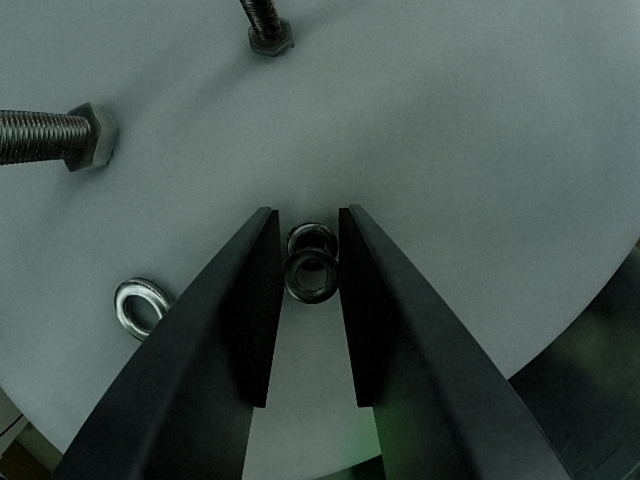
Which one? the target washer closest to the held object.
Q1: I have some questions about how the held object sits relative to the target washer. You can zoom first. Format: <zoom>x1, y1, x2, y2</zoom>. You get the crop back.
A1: <zoom>240, 190, 360, 310</zoom>
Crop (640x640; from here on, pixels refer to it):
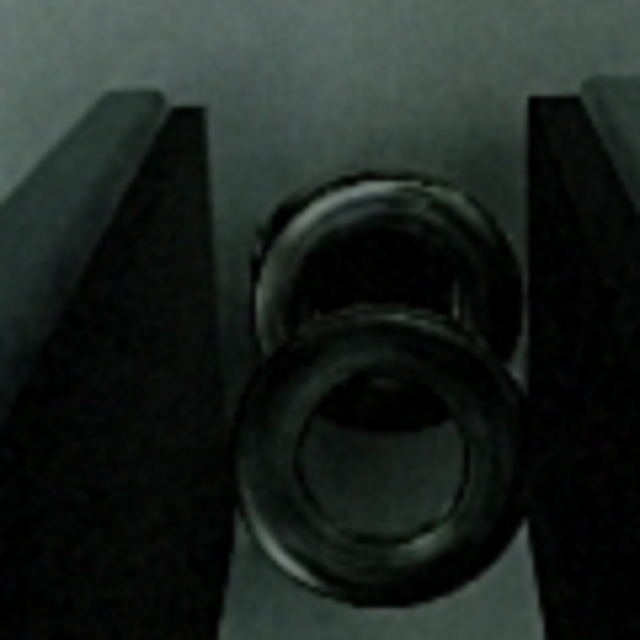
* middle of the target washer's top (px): x=386, y=308
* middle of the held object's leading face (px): x=383, y=455
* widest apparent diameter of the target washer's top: 278 px
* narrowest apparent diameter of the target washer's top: 263 px
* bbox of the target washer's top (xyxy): [248, 172, 525, 436]
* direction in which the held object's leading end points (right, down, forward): [-0.02, -0.09, 1.00]
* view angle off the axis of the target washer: 17 degrees
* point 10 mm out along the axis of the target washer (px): x=384, y=352
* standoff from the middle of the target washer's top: 12.2 mm
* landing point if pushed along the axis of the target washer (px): x=386, y=391

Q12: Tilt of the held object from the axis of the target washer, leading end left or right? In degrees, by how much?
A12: 0 degrees

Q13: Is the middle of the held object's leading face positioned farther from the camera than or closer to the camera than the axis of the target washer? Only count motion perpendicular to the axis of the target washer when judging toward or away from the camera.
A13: farther

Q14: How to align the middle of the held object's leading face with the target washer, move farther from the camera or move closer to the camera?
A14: closer

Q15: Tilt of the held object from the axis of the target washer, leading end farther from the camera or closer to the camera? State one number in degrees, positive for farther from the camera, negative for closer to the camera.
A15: 10

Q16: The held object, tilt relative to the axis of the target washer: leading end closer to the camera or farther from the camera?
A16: farther
